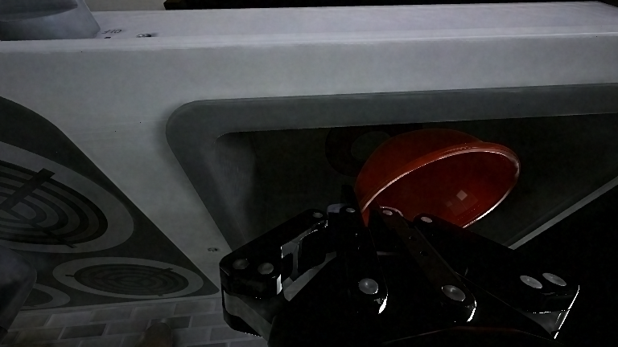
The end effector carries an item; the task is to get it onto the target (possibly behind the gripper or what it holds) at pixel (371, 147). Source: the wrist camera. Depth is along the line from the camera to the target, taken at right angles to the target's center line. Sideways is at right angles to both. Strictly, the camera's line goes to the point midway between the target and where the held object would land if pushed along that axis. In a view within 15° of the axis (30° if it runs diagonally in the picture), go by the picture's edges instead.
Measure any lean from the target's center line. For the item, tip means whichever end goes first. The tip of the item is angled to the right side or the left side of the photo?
It is angled to the left side.
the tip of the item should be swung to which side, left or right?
right
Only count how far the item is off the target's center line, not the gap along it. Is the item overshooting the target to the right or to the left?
right
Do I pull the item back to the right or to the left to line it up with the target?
left
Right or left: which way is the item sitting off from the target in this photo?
right
